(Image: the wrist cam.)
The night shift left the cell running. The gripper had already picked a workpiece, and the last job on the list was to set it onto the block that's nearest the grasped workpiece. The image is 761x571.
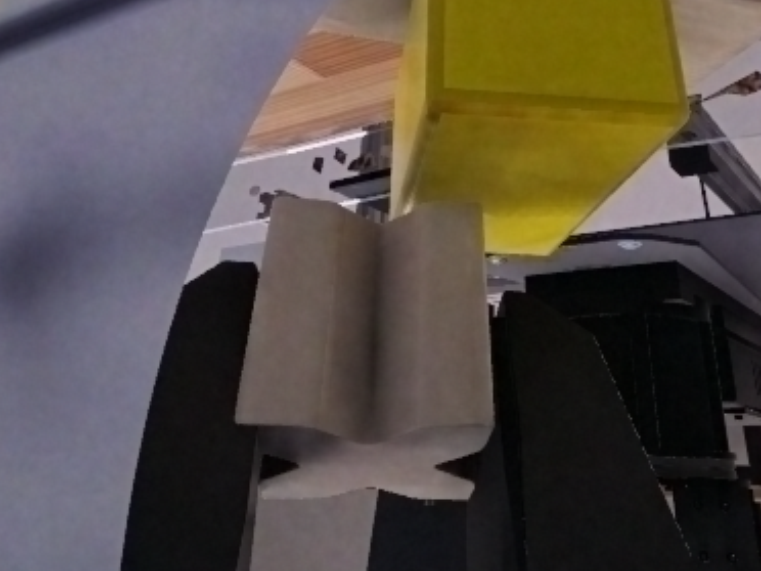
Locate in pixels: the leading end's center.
(379, 251)
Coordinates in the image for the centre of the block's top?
(506, 201)
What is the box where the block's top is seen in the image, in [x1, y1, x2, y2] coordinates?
[387, 105, 696, 257]
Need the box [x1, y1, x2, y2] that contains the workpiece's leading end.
[272, 194, 486, 298]
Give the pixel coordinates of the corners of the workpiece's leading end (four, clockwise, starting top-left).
(272, 194), (486, 200), (468, 298), (288, 294)
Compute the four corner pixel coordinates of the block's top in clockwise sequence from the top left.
(427, 105), (696, 122), (552, 257), (387, 250)
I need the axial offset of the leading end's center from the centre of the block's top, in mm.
7.8 mm
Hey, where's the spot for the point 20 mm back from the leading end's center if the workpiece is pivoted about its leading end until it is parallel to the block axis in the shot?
(369, 430)
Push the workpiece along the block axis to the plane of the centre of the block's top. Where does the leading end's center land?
(383, 191)
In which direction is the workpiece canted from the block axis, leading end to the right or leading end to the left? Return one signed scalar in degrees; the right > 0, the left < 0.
-1
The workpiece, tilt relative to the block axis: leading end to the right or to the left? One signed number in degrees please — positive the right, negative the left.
-1
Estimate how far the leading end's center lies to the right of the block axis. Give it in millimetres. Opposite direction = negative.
-16.6
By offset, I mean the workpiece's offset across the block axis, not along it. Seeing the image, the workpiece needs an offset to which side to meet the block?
The right
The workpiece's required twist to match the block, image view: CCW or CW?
CW
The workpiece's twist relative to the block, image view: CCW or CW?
CCW
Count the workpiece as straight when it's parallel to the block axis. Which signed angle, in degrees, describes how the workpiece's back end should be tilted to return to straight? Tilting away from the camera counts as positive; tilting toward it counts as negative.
+15°
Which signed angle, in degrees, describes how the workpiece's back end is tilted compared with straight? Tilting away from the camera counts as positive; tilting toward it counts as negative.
-15°
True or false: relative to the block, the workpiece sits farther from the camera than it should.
False
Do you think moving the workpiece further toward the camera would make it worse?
Yes
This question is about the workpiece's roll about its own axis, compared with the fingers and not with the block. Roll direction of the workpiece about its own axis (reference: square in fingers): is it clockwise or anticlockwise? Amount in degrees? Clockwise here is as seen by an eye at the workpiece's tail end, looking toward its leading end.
Anticlockwise, 5°
